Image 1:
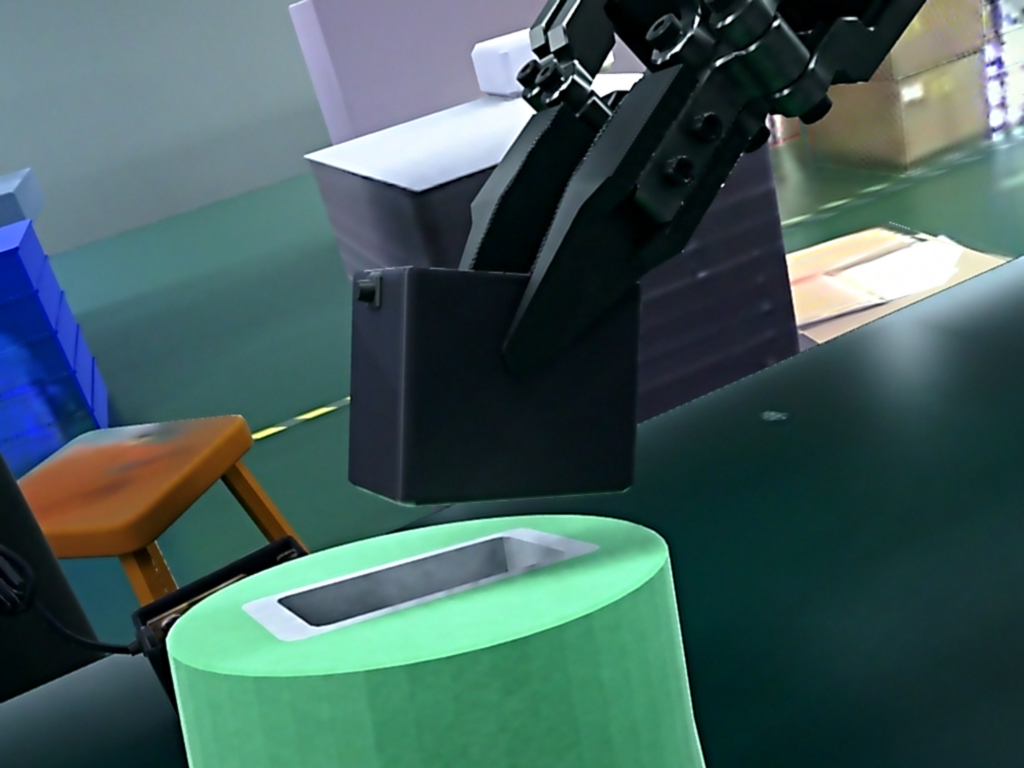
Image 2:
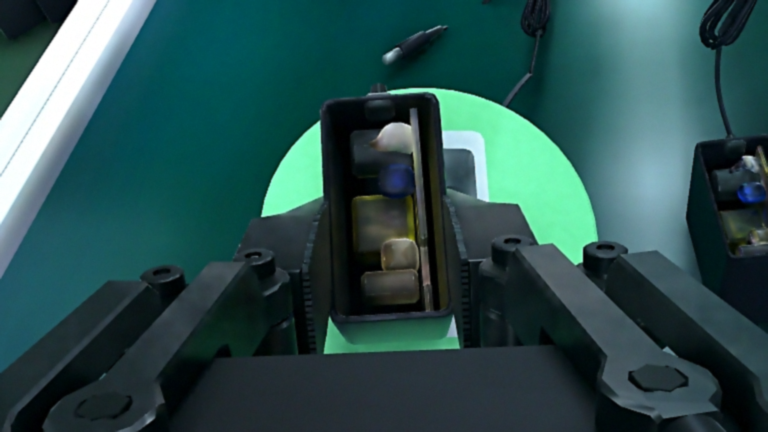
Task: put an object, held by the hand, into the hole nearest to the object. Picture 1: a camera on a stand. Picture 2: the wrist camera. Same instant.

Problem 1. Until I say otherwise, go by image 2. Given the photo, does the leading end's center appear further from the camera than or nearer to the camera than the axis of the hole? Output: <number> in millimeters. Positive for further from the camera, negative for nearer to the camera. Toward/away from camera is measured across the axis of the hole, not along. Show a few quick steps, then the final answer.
Image 2: leading end at x=391, y=246, hole at x=429, y=227
Image 1: leading end at x=492, y=489, hole at x=421, y=576
Let g be the gap along the axis, d the offset away from image 2's camera, and s the offset to the right in image 2
s ≈ -9.5 mm
In image 2 it looks -6.7 mm out along the axis: 0.43 g + 0.9 d + 0.04 s = -6.7
In image 1 it looks 13.4 mm out along the axis: 0.97 g - 0.05 d + 0.24 s = 13.4
Solving: g = 15.4 mm, d = -14.4 mm
=> -14.4
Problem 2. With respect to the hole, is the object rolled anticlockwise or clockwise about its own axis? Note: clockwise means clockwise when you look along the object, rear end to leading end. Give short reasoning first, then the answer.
Across its leading end, its midline runs from x=340, y=249 to x=441, y=242
Matched to the hole, that would run from x=340, y=247 to x=442, y=245
So it's rolled about 3° anticlockwise
=> anticlockwise
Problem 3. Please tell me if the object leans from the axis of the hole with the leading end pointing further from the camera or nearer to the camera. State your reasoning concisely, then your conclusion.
If it were straight, the object would be seen about 24° from end-on
It's seen about 13° from end-on
Its rear end leans 24 - 13 = 11° nearer to the camera, so its leading end points further from the camera
=> further
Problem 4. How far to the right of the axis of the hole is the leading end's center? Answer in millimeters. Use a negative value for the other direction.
-9.5
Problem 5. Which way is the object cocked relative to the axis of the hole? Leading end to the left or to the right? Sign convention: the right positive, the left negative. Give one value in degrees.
2
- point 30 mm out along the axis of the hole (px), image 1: x=396, y=424
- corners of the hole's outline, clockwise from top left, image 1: x=273, y=599, x=504, y=535, x=571, y=552, x=315, y=629
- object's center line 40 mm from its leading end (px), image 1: x=499, y=276
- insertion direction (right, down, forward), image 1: [0.16, 0.99, 0.07]
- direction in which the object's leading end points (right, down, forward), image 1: [-0.03, 1.00, 0.05]
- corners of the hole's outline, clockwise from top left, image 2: x=378, y=148, x=473, y=148, x=485, y=314, x=381, y=315
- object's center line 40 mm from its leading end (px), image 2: x=385, y=202
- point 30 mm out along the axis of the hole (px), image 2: x=439, y=176
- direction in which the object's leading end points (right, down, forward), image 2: [0.04, 0.27, 0.96]
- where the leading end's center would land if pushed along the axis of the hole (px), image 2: x=388, y=268
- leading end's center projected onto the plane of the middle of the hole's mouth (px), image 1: x=505, y=568
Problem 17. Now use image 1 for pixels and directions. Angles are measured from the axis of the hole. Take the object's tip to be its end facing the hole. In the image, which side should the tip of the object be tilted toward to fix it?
Right
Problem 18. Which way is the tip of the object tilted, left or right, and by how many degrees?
Left, 11 degrees
